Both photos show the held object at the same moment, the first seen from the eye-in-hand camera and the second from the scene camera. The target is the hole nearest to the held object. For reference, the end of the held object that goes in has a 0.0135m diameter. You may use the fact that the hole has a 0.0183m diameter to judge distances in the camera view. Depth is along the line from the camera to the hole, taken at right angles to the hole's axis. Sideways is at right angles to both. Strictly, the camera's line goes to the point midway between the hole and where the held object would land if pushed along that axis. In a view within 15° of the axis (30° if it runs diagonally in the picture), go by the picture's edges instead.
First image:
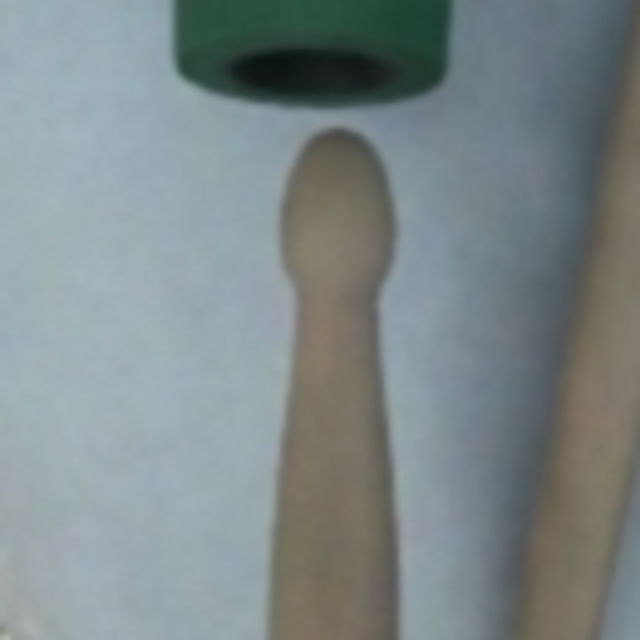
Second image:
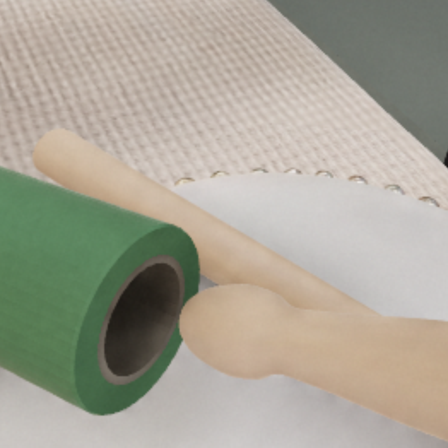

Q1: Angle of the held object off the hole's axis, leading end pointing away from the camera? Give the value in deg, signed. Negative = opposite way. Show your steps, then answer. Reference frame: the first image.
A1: If it were straight, the held object would be seen about 78° from end-on
It's seen about 66° from end-on
Its rear end leans 78 - 66 = 12° toward the camera, so its leading end points away from the camera
Final answer: +12

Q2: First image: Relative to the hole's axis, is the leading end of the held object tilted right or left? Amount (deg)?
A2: Left, 1 degree
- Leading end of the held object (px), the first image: (338, 134)
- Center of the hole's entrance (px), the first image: (311, 74)
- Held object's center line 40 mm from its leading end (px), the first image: (335, 490)
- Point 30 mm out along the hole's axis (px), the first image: (305, 355)
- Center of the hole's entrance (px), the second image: (145, 318)
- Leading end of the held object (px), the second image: (188, 317)
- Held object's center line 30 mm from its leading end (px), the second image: (362, 358)
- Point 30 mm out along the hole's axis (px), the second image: (316, 391)
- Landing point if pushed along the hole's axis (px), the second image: (157, 304)
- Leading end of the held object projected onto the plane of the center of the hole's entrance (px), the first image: (340, 75)

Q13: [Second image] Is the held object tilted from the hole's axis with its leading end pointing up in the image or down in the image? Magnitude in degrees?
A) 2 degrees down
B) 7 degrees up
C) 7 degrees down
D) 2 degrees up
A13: C

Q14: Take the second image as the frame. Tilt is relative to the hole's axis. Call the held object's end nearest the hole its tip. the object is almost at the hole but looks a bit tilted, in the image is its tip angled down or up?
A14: its tip is angled down.
